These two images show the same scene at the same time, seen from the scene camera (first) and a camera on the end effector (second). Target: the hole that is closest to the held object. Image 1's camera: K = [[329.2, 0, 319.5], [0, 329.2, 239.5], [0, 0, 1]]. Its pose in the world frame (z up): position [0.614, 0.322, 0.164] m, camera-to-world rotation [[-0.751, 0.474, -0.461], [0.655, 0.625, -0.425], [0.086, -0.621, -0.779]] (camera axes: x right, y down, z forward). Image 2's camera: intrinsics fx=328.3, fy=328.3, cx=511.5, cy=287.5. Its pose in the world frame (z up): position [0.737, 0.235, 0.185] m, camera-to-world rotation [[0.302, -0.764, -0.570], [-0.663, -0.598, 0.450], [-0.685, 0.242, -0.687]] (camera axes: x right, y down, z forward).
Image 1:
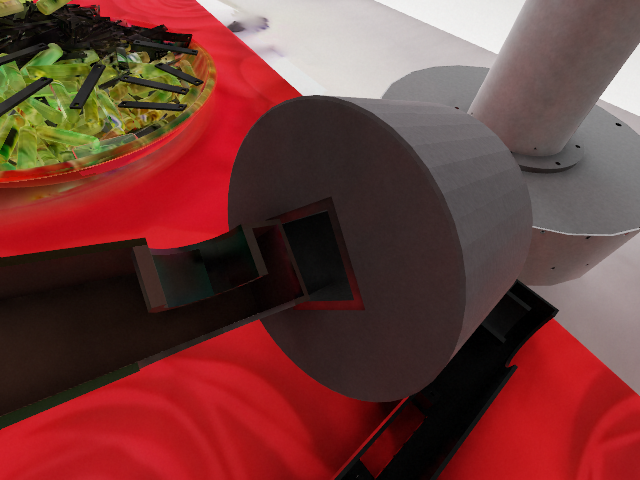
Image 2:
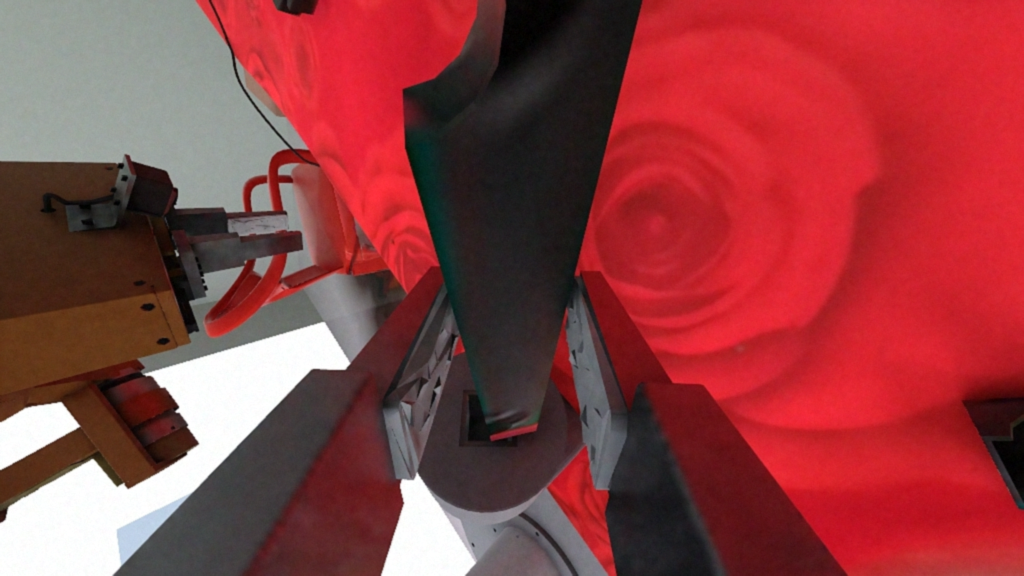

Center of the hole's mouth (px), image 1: [310, 260]
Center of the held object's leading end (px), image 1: [270, 270]
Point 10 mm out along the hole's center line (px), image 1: [283, 271]
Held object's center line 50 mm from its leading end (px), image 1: [64, 330]
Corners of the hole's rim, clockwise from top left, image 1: [272, 226], [327, 209], [354, 300], [296, 301]
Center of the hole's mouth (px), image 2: [489, 416]
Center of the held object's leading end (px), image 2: [509, 412]
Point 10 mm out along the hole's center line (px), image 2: [489, 410]
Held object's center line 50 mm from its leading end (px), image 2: [507, 380]
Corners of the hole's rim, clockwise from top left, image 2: [467, 394], [511, 395], [512, 440], [464, 440]
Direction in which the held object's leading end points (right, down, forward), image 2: [0.01, 0.58, 0.82]
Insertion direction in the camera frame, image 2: [-0.07, 0.65, 0.76]
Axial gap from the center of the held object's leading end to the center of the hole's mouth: 7.1 mm
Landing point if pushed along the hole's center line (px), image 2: [508, 417]
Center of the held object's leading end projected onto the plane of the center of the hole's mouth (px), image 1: [288, 263]

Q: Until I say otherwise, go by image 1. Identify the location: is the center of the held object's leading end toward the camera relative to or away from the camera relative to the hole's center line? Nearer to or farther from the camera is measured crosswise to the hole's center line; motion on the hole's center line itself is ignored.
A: Away

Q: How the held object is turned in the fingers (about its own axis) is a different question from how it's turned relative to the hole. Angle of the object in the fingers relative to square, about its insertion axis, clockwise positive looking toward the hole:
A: -15°

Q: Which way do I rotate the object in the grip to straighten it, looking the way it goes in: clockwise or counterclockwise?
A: clockwise

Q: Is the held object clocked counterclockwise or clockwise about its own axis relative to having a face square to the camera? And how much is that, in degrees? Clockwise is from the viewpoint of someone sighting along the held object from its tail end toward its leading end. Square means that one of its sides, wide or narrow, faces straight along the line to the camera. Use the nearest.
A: Counterclockwise, 7°

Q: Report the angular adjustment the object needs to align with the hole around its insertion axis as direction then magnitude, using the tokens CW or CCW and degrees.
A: CW 11

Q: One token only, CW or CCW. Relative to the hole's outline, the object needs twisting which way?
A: CW

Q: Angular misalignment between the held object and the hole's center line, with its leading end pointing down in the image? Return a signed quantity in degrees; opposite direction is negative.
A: 5

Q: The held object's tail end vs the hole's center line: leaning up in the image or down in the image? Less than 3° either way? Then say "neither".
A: Up

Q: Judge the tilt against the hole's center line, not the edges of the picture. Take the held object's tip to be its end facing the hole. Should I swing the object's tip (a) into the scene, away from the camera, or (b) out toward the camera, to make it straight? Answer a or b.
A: b

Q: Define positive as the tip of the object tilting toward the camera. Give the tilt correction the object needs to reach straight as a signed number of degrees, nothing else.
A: 5

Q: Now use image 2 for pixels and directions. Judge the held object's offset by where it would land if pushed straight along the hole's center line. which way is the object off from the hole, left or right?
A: right
